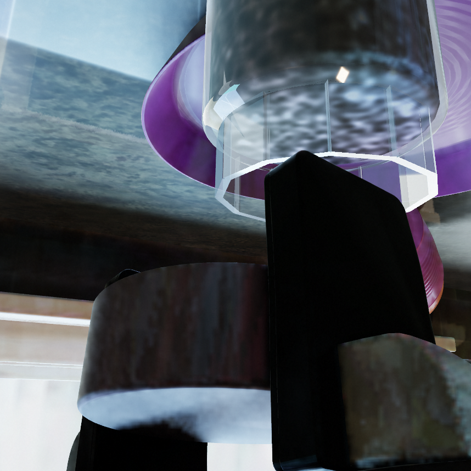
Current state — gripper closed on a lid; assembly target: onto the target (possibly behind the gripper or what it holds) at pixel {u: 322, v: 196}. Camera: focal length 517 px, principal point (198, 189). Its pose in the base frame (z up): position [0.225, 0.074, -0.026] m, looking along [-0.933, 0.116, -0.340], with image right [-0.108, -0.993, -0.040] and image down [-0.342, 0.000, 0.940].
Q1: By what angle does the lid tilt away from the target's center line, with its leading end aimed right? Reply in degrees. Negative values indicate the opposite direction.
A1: -2
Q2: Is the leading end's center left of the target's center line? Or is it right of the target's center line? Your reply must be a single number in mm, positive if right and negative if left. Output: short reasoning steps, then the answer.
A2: Leading end at (228, 320), target at (322, 196)
Gap along the axis ≈ 21.3 mm
Pushed straight on, it lands at (230, 194)
Its miss has a component of 91.3 px left
Scale that way ≈ 5.87 px/mm
Offset = 91.3 / 5.87 = 15.6 mm
So: -15.6
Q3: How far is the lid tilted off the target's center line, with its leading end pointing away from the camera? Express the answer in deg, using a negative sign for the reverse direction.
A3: 14
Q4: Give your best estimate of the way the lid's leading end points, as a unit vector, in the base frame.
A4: [-0.24, 0.02, -0.97]
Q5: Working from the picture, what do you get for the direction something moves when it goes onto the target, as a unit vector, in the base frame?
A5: [0.00, 0.00, -1.00]
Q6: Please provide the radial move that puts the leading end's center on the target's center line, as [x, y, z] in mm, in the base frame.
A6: [-0.7, -15.6, 0.0]
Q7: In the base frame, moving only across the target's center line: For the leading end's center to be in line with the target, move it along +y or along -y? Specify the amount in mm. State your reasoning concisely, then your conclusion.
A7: Move right ≈ 15.5 mm, along [0.03, -1.00, 0.00]
Move farther from the camera ≈ 1.2 mm, along [-1.00, -0.03, 0.00]
y: 15.5 × -1.0 + 1.2 × -0.03 = -15.5 mm
So: -y, 15.5 mm
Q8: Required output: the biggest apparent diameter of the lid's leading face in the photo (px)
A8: 275 px
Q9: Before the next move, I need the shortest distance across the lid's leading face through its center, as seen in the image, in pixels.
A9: 97 px
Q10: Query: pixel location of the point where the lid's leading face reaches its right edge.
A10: (367, 319)
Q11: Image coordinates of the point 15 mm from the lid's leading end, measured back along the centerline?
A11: (227, 422)
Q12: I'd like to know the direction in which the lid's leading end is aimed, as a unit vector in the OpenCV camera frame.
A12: [0.04, -0.83, 0.55]
